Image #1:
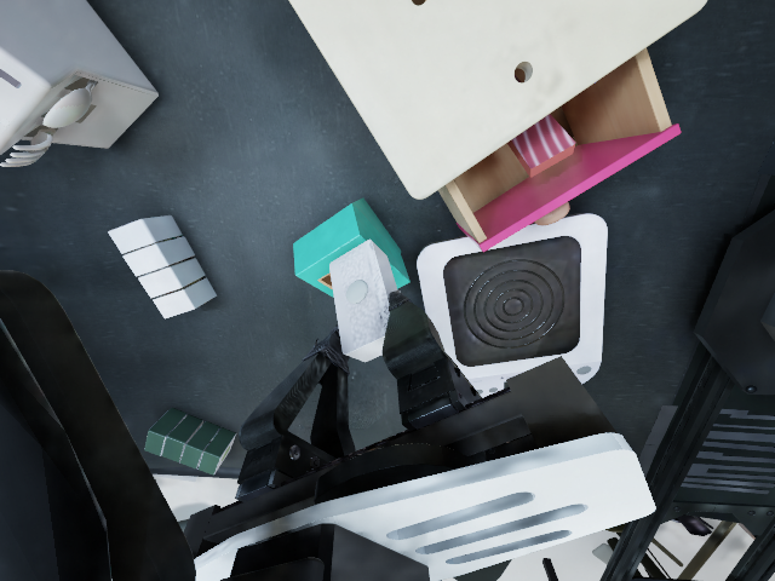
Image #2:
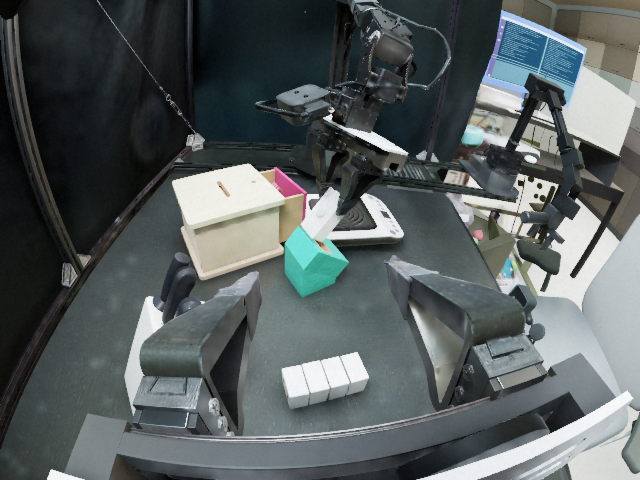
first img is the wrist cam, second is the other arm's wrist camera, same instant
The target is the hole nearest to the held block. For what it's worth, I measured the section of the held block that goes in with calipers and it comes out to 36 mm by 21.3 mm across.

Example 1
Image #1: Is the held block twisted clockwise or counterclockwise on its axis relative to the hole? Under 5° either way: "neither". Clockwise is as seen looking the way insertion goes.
neither
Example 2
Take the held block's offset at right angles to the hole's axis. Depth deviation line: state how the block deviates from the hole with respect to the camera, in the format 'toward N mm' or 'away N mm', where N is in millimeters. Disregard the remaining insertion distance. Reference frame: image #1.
toward 17.8 mm
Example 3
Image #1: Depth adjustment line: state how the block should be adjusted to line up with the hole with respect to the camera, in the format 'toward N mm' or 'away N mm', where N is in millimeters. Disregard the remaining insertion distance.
away 17.8 mm
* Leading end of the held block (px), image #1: [358, 258]
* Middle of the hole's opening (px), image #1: [348, 274]
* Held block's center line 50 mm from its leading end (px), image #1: [371, 318]
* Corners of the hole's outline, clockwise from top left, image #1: [320, 279], [359, 255], [376, 269], [339, 291]
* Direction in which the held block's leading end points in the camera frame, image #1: [-0.22, -0.81, 0.55]
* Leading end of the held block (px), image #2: [310, 233]
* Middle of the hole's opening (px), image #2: [320, 243]
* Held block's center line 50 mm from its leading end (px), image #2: [332, 207]
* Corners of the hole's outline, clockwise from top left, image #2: [309, 233], [318, 237], [331, 253], [322, 249]
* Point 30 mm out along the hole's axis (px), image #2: [333, 227]
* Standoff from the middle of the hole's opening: 1.5 mm
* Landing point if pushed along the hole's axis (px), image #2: [310, 234]
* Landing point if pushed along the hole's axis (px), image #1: [357, 256]
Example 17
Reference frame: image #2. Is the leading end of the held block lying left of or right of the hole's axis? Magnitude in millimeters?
Left, 19.9 mm
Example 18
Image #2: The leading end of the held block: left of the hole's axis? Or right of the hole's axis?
Left
